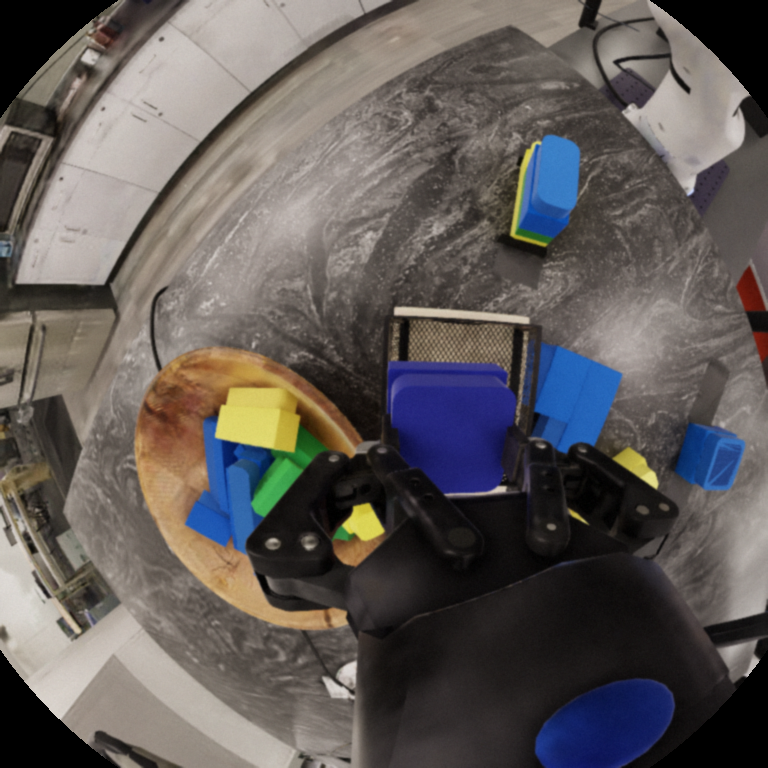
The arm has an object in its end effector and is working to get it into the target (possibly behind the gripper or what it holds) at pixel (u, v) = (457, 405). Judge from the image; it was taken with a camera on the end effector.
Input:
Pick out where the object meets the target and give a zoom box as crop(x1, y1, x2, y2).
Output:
crop(200, 210, 560, 570)
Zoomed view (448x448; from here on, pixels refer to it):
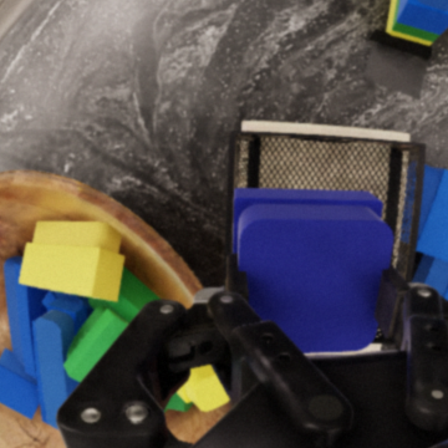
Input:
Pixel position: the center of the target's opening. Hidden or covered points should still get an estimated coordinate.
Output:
(321, 242)
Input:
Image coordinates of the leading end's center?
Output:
(299, 253)
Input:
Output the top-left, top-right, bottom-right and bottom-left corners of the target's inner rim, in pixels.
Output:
(235, 133), (420, 145), (394, 342), (227, 326)
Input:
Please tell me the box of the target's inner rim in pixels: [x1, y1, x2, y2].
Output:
[227, 133, 420, 342]
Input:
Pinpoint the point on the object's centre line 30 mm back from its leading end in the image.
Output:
(310, 282)
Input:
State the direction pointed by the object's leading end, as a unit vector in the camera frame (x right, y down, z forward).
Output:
[0.01, -0.31, 0.95]
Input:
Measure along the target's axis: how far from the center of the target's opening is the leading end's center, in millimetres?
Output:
Hard to tell when looking along the axis: probably 0 to 19 mm. A look from the side would help.
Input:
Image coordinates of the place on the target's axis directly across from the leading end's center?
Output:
(321, 249)
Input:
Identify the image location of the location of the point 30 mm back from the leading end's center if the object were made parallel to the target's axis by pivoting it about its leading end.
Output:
(295, 271)
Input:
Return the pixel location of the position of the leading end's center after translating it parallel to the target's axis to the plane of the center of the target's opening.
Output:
(300, 247)
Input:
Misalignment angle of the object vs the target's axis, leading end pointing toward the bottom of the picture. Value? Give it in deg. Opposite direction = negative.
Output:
-9
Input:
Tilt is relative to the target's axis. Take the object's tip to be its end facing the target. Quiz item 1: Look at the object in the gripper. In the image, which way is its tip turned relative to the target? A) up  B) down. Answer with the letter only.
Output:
A
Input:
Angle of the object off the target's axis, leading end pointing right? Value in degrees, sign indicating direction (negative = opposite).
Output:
-12
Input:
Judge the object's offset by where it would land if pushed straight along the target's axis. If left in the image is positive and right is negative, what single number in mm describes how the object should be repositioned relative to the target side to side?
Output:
-10.3 mm
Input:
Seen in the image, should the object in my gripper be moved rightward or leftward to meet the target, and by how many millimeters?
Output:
Rightward, 10.3 mm
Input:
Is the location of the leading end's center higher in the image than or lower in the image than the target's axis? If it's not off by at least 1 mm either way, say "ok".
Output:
Lower
